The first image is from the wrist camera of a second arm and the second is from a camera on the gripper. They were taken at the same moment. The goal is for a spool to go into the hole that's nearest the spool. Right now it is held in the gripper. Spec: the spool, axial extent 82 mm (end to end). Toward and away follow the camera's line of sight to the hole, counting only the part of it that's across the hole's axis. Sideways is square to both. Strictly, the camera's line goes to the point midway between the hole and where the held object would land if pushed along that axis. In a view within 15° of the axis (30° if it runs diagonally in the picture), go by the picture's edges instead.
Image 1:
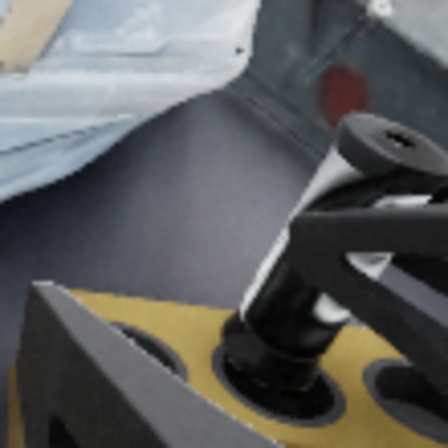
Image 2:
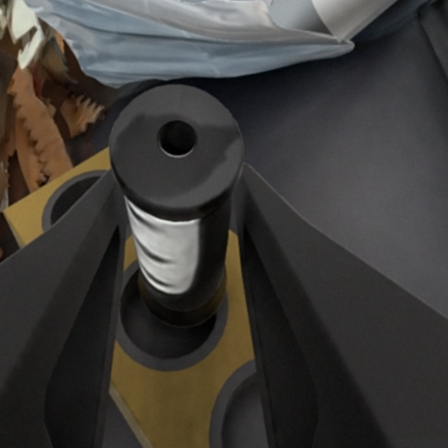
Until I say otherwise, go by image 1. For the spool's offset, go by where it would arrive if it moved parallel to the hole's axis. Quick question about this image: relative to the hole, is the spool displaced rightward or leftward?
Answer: It's displaced leftward.
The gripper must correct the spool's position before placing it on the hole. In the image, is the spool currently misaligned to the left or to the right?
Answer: To the left
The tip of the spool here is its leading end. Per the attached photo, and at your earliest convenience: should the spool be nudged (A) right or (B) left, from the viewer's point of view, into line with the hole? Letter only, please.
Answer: A
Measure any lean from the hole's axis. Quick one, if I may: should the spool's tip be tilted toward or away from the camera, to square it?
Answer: Toward
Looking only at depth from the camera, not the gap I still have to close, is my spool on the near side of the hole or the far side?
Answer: It's on the far side.
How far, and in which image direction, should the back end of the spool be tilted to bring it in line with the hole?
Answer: 8° to the left
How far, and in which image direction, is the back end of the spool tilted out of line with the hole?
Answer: 8° to the right
